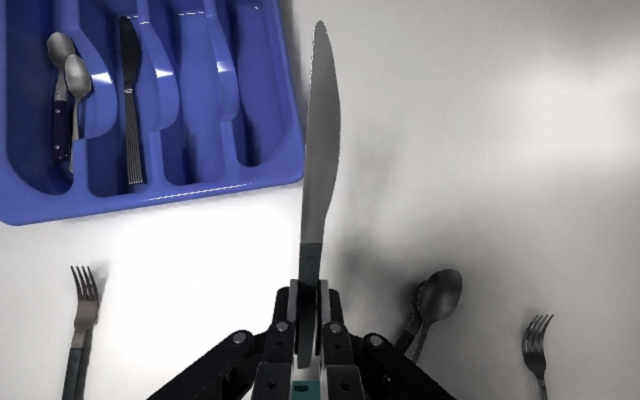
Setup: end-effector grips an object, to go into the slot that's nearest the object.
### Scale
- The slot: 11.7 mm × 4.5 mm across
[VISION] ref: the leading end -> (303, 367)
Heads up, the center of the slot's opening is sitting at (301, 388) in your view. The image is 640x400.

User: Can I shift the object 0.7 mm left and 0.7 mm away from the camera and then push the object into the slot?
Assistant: Not yet. Roll the object 9° clockwise, as seen from its tail end. Then make that move, and slide it straight in.
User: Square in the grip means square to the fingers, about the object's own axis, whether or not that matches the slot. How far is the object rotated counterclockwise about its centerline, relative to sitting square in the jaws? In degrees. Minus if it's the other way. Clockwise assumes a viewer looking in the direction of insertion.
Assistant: 9
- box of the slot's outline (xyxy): [294, 385, 308, 391]
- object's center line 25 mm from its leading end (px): (305, 344)
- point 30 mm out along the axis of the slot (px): (302, 365)
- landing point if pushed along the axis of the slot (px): (302, 389)
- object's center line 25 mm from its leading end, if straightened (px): (304, 345)
